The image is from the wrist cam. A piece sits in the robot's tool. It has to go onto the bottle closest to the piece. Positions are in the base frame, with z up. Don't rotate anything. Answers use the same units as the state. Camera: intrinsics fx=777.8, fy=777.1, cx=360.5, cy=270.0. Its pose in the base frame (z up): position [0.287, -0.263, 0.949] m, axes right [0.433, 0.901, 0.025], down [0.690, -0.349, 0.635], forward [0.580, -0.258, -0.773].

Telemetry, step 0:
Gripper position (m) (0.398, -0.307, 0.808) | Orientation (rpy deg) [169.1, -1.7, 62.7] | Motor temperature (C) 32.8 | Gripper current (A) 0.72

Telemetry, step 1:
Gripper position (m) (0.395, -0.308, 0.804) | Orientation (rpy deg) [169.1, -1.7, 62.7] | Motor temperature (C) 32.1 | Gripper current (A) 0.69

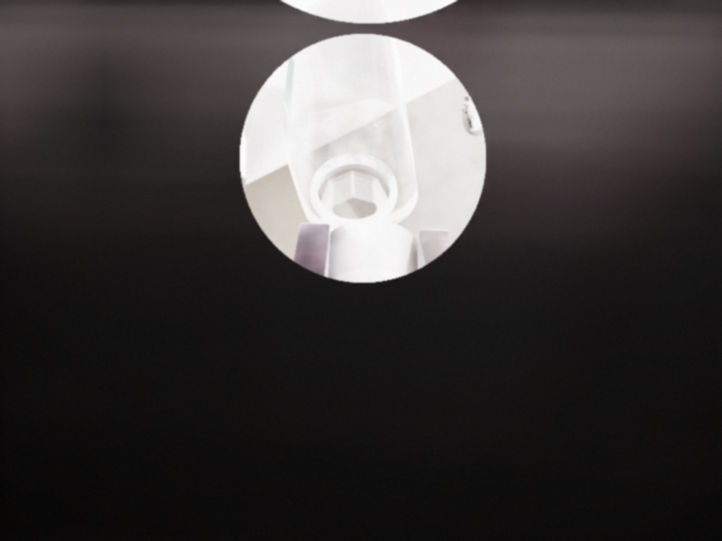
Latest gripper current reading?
0.69 A
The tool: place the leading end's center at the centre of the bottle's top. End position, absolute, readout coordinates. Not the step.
(0.399, -0.314, 0.784)
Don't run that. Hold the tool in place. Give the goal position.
(0.395, -0.308, 0.804)
